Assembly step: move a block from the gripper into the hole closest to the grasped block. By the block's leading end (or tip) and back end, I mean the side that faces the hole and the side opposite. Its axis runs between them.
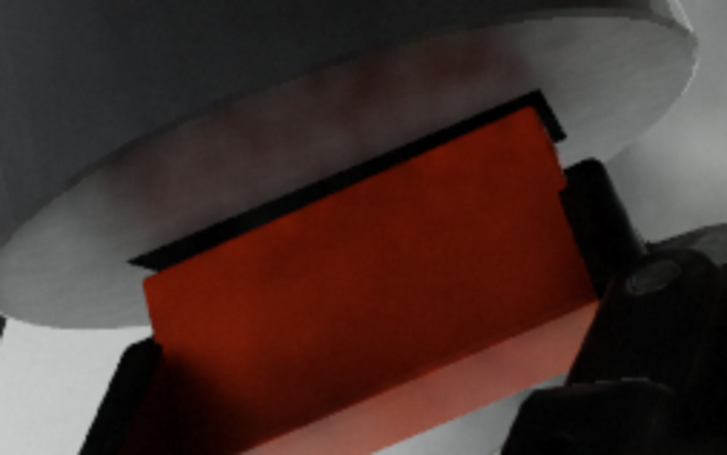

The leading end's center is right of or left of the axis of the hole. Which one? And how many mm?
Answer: 0 mm
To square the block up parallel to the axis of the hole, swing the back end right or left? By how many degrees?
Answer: Right, 0.4°
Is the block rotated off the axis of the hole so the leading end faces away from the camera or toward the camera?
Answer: Away
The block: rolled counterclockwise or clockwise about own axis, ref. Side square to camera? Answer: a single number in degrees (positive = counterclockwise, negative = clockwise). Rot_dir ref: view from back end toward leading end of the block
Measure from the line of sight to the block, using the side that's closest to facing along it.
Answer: 12.7
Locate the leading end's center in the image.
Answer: (364, 221)
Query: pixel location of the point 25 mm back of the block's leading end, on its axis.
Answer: (418, 386)
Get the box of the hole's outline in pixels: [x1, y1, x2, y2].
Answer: [123, 88, 568, 286]
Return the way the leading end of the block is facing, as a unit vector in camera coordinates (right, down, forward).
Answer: [-0.31, -0.80, 0.52]
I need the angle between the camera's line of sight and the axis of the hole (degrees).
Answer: 74.5°
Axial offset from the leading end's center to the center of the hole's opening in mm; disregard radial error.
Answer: 4 mm
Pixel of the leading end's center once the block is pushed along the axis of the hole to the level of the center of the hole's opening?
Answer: (354, 193)
